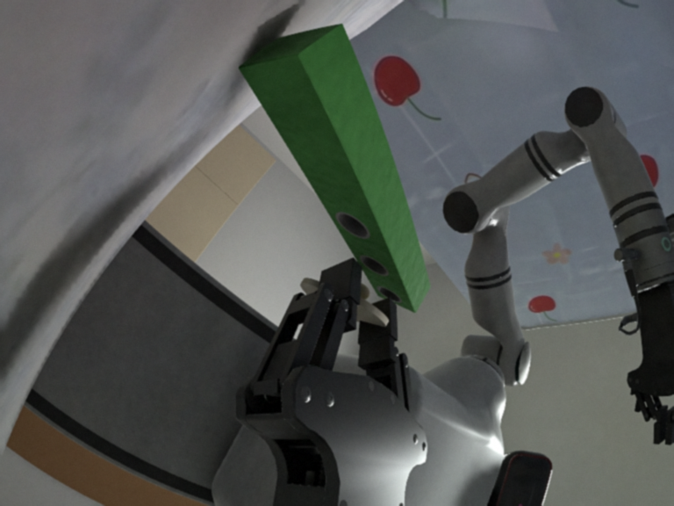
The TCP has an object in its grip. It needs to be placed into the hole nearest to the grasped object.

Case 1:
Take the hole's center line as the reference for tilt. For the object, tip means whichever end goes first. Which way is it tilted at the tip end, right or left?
left
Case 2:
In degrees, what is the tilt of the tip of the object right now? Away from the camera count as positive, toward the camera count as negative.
+4°
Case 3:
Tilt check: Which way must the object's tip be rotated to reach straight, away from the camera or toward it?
The tip must be rotated 4° toward the camera.
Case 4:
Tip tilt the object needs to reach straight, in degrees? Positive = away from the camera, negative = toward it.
-4°
